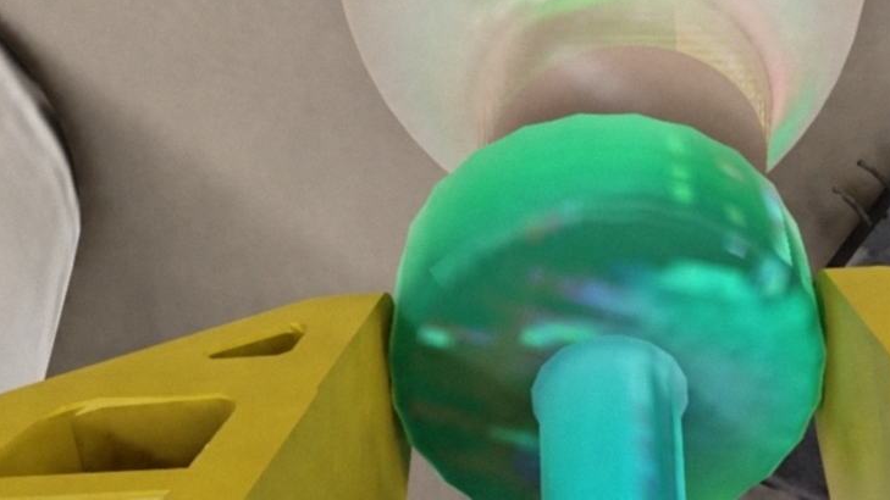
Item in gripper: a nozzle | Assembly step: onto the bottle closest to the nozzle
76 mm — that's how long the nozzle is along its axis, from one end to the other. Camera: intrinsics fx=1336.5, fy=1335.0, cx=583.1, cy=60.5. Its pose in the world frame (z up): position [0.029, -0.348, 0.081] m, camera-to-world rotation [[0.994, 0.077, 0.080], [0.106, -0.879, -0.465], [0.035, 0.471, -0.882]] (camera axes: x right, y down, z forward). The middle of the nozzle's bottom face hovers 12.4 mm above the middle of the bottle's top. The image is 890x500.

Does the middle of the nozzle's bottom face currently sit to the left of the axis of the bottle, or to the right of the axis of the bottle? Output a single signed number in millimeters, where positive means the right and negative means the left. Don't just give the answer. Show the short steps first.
Leading end at (602, 284), bottle at (628, 168)
Gap along the axis ≈ 12.4 mm
Pushed straight on, it lands at (595, 196)
Its miss has a component of 35.1 px to the left
Scale that way ≈ 11.55 px/mm
Offset = 35.1 / 11.55 = 3.0 mm
So: -3.0
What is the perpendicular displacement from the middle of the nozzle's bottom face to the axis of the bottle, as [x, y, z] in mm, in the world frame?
[2.5, 3.1, 0.0]
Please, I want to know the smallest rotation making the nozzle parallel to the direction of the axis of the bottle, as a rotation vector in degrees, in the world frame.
[1, 0, 0]
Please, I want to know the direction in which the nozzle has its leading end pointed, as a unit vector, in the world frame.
[0.01, -0.01, -1.00]
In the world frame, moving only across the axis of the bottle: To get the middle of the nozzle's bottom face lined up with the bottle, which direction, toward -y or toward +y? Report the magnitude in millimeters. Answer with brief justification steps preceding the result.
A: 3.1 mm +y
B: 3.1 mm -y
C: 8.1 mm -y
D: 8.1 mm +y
Move to the right ≈ 3.0 mm, along [0.98, 0.20, 0.00]
Move away from the viewer ≈ -2.6 mm, along [0.20, -0.98, 0.00]
y: 3.0 × 0.2 + -2.6 × -0.98 = 3.1 mm
So: A
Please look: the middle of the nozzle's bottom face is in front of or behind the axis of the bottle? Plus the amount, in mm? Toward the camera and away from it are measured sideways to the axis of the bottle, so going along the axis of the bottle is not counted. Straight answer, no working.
2.6 mm behind
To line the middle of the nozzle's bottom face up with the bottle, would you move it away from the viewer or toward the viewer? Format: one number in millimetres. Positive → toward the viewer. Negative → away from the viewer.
2.6
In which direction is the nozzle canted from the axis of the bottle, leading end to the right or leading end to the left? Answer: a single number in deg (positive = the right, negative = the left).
0
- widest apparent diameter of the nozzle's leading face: 405 px
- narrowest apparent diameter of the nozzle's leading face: 328 px
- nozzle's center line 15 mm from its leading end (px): (610, 416)
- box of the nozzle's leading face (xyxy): [399, 109, 804, 436]
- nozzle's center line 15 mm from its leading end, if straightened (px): (612, 418)
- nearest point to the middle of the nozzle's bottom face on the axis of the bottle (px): (638, 253)
